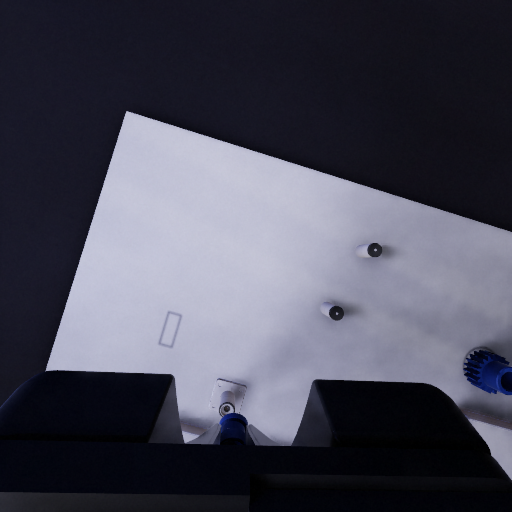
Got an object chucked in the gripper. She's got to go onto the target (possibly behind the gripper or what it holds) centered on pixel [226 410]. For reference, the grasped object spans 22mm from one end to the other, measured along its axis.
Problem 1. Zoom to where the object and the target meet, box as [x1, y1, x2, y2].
[170, 380, 270, 480]
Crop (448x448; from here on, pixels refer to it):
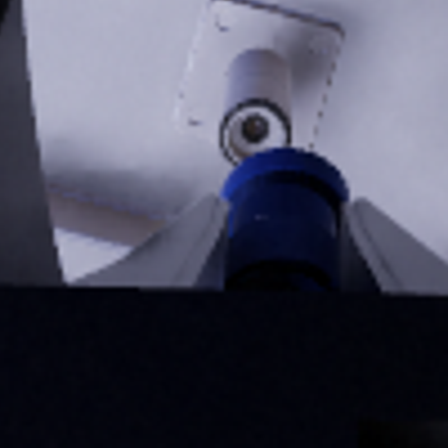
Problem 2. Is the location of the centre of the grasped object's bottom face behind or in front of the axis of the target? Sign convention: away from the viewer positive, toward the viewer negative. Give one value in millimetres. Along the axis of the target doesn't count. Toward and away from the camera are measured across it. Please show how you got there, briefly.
Leading end at (285, 199), target at (254, 137)
Gap along the axis ≈ 12.9 mm
Pushed straight on, it lands at (285, 141)
Its miss has a component of 3.4 px away from the viewer
Scale that way ≈ 8.71 px/mm
Offset = 3.4 / 8.71 = 0.4 mm
Final answer: 0.4
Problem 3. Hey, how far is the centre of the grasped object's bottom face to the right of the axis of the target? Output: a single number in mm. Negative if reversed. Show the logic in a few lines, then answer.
Leading end at (285, 199), target at (254, 137)
Gap along the axis ≈ 12.9 mm
Pushed straight on, it lands at (285, 141)
Its miss has a component of 31.0 px to the right
Scale that way ≈ 8.66 px/mm
Offset = 31.0 / 8.66 = 3.6 mm
Final answer: 3.6
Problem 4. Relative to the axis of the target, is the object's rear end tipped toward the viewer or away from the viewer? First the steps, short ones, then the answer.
Leading end at (285, 199)
10 mm back along its center line: (281, 276)
If it were straight, that would be at (284, 251)
The difference has a component of 26.4 px away from the viewer
At about 10.13 px/mm, that's 26.4 / 10.13 = 2.6 mm
Its rear end leans asin(2.6 / 10) = 15° that way, so its leading end points toward the viewer
Final answer: away
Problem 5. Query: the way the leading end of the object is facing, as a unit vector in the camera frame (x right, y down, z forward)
[-0.04, -0.25, 0.97]
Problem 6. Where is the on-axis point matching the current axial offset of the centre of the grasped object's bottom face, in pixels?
(251, 195)
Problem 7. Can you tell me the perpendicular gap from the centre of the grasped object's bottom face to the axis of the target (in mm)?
3.6 mm
